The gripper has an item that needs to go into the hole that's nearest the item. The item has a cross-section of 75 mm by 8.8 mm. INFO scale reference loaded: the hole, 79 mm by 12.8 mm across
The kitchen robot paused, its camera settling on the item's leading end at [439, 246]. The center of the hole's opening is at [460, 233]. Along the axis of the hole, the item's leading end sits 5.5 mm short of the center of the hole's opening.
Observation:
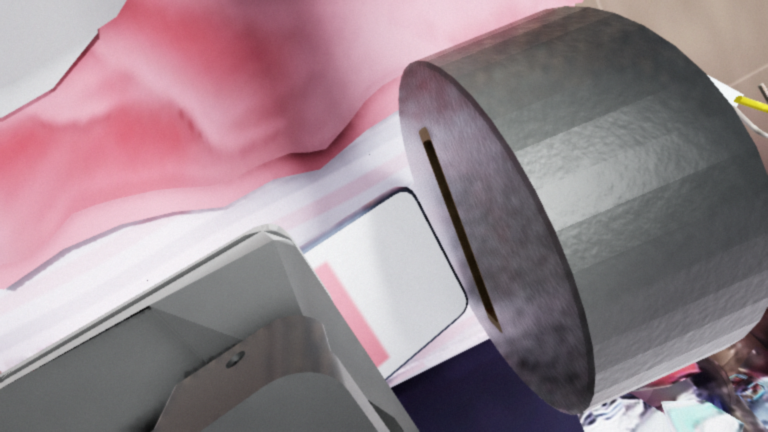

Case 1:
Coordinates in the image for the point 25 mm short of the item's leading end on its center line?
[399, 275]
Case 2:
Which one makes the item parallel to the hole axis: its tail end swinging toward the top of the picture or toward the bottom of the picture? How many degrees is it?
13° up
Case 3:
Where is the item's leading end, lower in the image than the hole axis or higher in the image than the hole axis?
Lower
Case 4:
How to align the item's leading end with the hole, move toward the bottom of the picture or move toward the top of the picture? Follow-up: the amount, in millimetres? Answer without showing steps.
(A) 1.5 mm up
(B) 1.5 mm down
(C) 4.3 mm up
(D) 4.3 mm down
A
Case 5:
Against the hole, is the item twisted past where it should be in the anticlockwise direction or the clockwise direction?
clockwise
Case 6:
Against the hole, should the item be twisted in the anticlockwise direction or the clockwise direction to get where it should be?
anticlockwise
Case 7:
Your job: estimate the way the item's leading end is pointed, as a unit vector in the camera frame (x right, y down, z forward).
[0.80, -0.54, 0.27]
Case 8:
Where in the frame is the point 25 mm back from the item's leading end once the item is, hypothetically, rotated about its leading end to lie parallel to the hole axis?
[393, 265]
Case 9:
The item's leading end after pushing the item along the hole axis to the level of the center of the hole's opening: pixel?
[449, 241]
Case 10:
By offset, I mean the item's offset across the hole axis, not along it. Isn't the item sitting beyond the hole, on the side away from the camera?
Yes
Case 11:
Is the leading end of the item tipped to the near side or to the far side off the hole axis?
Far side
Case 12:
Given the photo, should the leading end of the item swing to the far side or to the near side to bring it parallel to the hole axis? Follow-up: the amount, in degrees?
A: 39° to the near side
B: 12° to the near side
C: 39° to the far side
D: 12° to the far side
B
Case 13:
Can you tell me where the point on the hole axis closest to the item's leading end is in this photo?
[448, 238]
